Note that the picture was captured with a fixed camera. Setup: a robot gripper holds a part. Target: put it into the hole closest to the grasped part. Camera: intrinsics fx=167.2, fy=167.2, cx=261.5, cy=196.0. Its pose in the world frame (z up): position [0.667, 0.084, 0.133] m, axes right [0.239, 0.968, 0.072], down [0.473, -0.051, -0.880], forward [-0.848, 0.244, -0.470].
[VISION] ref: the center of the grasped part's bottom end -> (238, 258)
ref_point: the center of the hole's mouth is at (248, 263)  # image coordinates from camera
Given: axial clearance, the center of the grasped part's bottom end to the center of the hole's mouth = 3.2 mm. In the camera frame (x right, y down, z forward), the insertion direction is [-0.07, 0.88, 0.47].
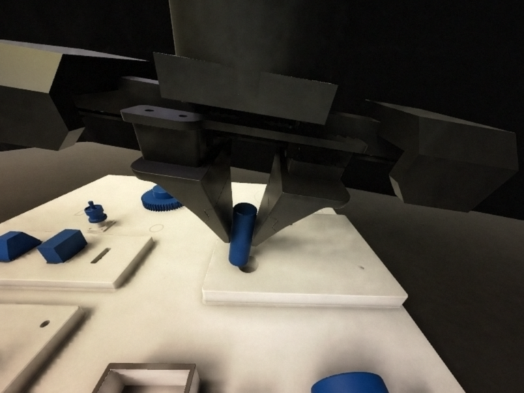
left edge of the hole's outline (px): (237, 263)
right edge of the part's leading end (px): (248, 259)
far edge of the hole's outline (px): (248, 255)
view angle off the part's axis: 41°
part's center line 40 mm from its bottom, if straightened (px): (239, 218)
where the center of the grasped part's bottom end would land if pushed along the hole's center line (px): (238, 261)

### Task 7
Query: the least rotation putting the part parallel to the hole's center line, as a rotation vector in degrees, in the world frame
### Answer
[5, -1, 0]

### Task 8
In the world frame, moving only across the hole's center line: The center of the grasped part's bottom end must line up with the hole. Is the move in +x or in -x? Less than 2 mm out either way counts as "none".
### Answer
+x

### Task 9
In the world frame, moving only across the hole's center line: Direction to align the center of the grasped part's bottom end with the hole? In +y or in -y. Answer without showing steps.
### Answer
+y

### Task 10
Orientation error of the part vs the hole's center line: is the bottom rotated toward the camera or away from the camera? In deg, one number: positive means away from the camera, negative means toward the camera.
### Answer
+1

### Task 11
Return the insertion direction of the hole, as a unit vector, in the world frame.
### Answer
[0.00, 0.00, -1.00]

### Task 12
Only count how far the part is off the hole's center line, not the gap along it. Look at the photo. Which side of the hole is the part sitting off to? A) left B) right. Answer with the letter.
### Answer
A

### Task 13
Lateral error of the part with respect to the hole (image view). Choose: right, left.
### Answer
Left

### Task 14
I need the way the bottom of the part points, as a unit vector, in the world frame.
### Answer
[-0.03, -0.09, -1.00]

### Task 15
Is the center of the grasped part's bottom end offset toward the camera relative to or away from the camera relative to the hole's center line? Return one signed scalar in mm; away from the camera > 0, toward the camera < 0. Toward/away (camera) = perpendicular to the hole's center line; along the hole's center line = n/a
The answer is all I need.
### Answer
+2.7

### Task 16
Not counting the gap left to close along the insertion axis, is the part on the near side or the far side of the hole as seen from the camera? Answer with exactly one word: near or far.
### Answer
far

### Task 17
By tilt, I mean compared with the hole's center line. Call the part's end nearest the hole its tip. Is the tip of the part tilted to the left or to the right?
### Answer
The tip is tilted to the left.

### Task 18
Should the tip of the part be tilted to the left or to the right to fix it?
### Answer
The tip should be tilted to the right.
